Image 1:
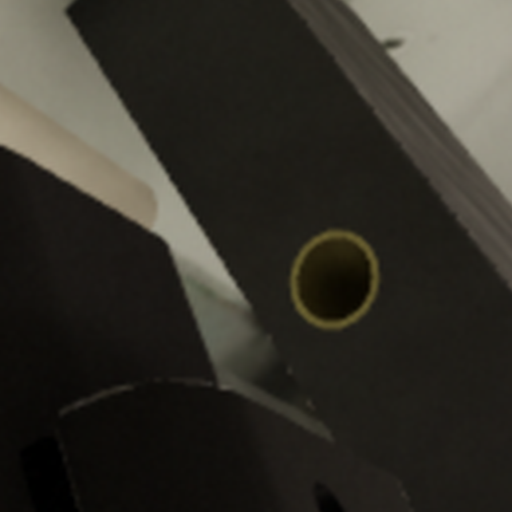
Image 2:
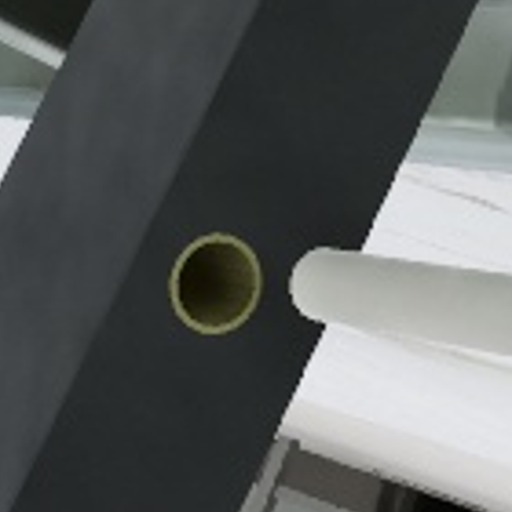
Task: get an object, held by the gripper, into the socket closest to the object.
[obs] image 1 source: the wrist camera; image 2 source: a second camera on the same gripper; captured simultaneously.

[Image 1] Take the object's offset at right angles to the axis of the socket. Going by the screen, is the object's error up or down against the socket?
The error is down on the screen.
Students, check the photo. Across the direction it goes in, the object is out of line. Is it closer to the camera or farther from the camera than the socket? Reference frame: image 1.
Farther
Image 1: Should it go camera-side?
Yes.
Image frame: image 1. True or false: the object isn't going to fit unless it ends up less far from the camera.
True
